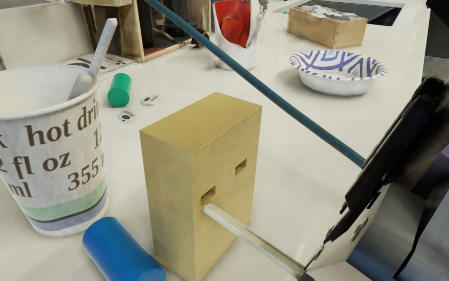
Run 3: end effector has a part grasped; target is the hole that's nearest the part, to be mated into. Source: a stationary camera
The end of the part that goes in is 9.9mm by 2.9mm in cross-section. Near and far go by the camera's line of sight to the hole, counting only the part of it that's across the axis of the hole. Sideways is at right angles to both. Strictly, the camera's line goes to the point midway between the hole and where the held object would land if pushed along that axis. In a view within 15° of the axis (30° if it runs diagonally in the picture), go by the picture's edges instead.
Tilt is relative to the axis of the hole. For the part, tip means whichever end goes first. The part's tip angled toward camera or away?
toward

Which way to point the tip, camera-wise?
Away from the camera.

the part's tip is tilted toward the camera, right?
yes

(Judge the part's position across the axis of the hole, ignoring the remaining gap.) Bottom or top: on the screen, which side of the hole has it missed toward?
bottom

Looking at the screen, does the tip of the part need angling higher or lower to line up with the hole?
Lower

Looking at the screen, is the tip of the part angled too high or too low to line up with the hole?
Too high
